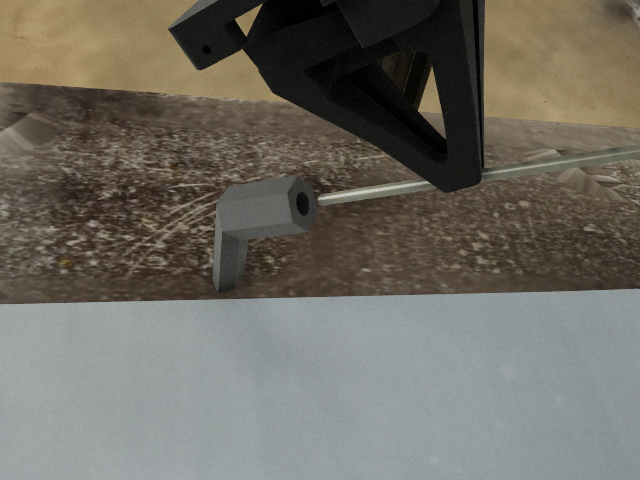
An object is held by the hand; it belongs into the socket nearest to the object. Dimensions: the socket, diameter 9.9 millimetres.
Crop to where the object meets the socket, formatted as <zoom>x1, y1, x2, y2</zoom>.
<zoom>270, 150, 390, 270</zoom>
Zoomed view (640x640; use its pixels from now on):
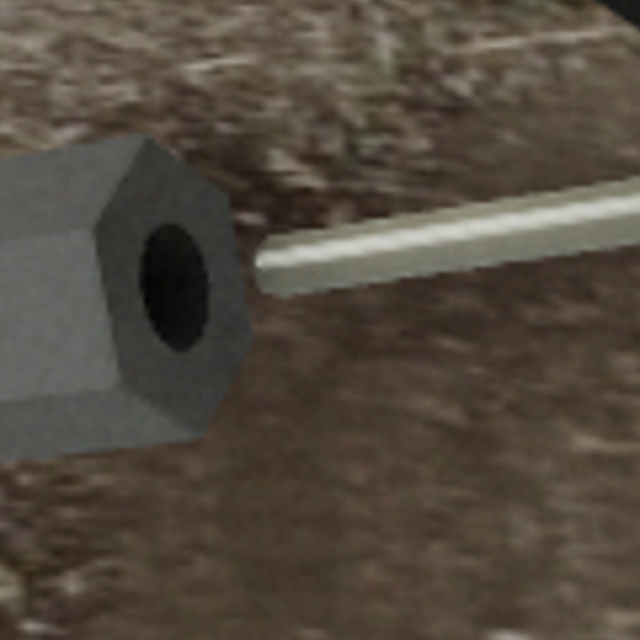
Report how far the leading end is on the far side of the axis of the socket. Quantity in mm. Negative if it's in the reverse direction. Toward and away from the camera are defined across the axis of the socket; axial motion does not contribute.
5
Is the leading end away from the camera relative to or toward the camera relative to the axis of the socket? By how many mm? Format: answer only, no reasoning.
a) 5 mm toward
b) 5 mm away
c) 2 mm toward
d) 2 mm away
b
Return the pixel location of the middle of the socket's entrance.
(175, 286)
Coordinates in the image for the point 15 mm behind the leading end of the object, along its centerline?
(438, 241)
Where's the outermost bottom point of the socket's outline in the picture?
(185, 351)
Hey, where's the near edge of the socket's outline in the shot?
(141, 291)
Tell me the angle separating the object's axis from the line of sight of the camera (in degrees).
60
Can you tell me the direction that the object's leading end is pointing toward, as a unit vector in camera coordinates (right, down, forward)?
[-0.86, 0.10, 0.50]
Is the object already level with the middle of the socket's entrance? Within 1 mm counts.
No
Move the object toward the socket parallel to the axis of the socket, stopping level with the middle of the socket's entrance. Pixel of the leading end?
(211, 275)
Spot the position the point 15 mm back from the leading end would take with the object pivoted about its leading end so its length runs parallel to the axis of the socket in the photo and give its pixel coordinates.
(438, 243)
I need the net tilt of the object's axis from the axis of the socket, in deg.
1
